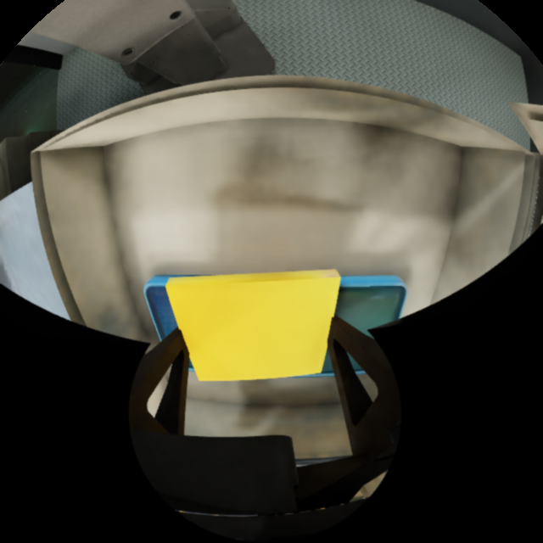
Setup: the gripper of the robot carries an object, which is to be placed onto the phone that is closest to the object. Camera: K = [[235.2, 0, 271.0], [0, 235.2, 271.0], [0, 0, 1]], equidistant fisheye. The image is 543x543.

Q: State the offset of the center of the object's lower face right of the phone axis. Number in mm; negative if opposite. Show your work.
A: Leading end at [256, 331], phone at [273, 339]
Gap along the axis ≈ 12.5 mm
Pushed straight on, it lands at [258, 318]
Its miss has a component of 17.1 px left
Scale that way ≈ 1.58 px/mm
Offset = 17.1 / 1.58 = 10.8 mm
=> -10.8

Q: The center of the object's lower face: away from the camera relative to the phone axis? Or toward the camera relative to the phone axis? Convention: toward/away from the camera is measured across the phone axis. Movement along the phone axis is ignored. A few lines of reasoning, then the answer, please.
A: Leading end at [256, 331], phone at [273, 339]
Gap along the axis ≈ 12.5 mm
Pushed straight on, it lands at [258, 318]
Its miss has a component of 20.3 px toward the camera
Scale that way ≈ 1.19 px/mm
Offset = 20.3 / 1.19 = 17.1 mm
=> toward

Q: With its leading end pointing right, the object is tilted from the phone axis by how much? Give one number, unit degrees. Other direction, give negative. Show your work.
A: Leading end at [256, 331]
10 mm back along its center line: [257, 344]
If it were straight, that would be at [254, 343]
The difference has a component of 2.6 px right
At about 1.86 px/mm, that's 2.6 / 1.86 = 1.4 mm
Its rear end leans asin(1.4 / 10) = 8° that way, so its leading end points left
=> -8

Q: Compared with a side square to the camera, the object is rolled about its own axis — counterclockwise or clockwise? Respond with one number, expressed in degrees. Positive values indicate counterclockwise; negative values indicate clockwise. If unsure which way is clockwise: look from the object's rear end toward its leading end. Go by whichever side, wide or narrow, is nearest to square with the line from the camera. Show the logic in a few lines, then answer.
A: Across its leading end, its midline runs from [186, 333] to [326, 325]
Square to the camera, that would run from [186, 332] to [326, 326]
So it's rolled about 1° counterclockwise
=> 1

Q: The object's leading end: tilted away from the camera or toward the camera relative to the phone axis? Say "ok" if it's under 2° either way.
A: toward

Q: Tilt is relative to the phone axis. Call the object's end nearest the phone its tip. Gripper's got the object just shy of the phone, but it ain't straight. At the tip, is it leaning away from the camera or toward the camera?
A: Toward

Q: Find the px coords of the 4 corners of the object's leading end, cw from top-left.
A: [169, 277], [335, 268], [318, 364], [200, 372]

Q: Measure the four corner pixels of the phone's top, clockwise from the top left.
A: [139, 282], [412, 283], [380, 373], [171, 370]

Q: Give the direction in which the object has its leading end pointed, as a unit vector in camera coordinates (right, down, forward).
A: [-0.09, -0.50, 0.86]

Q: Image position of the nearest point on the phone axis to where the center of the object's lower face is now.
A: [272, 353]
